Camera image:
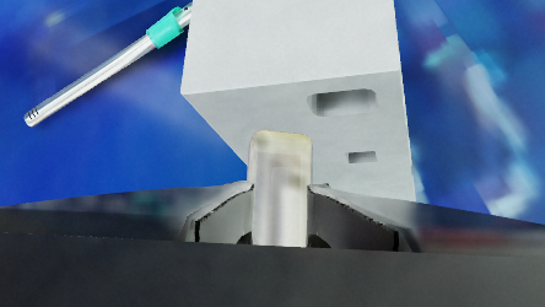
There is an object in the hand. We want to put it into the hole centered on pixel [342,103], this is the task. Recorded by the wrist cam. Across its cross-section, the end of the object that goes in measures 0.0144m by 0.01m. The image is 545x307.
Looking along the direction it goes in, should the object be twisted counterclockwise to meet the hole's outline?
Yes.
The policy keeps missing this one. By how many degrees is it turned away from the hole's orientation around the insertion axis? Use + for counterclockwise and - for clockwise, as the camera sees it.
-26°
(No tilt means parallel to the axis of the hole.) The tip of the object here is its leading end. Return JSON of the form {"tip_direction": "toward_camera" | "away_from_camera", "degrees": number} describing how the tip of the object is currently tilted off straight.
{"tip_direction": "toward_camera", "degrees": 4}
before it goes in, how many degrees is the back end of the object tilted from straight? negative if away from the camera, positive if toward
-4°
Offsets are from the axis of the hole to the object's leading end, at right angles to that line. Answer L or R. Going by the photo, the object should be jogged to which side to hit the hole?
R
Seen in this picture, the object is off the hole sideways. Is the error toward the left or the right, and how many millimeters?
Toward the left, 16 mm
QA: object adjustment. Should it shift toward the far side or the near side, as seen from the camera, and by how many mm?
Far side, 14 mm
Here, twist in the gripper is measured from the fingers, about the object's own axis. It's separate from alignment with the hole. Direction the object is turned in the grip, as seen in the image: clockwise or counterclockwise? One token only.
clockwise
